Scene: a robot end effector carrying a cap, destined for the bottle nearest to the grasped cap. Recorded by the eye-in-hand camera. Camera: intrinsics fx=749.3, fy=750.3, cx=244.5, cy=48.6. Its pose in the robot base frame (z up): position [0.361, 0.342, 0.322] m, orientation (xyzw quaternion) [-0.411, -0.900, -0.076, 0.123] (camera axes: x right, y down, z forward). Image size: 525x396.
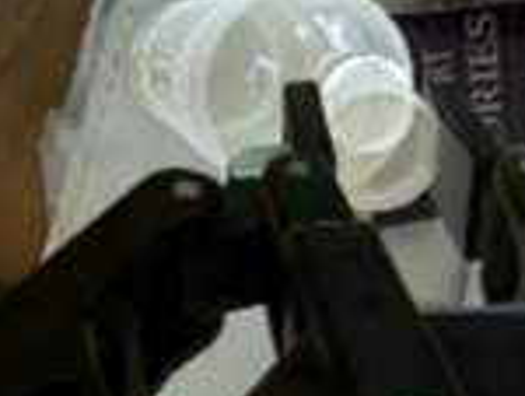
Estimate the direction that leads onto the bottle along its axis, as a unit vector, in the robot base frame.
[0.00, 0.00, -1.00]

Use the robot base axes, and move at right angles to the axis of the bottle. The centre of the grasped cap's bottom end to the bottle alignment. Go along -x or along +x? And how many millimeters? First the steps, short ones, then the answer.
Move down in the image ≈ -6.9 mm, along [0.91, 0.42, 0.00]
Move farther from the camera ≈ 3.3 mm, along [-0.42, 0.91, 0.00]
x: -6.9 × 0.91 + 3.3 × -0.42 = -7.7 mm
=> 7.7 mm -x

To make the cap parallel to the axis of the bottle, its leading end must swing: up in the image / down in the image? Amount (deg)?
12 degrees down

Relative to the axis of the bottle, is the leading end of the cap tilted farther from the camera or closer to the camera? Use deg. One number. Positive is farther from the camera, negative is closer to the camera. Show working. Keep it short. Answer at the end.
Leading end at [368, 135]
10 mm back along its center line: [377, 149]
If it were straight, that would be at [390, 142]
The difference has a component of 9.1 px closer to the camera
At about 4.33 px/mm, that's 9.1 / 4.33 = 2.1 mm
Its back end leans asin(2.1 / 10) = 12° that way, so its leading end points farther from the camera
=> 12

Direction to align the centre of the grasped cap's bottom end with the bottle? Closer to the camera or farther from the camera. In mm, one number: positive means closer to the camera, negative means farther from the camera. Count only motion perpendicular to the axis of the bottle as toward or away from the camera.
-3.3

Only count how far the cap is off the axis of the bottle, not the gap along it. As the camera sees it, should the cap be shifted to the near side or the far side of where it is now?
the far side

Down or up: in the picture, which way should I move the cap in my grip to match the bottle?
up

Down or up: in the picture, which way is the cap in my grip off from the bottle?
down

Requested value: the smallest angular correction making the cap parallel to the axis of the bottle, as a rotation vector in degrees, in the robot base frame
[-6, -16, 0]

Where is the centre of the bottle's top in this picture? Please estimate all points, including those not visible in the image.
[374, 105]

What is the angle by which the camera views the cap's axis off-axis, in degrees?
20

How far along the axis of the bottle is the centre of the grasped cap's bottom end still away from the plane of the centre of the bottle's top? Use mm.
7.9 mm

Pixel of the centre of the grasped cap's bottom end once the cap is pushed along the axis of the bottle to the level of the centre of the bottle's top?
[353, 130]

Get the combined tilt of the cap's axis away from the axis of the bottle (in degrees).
17
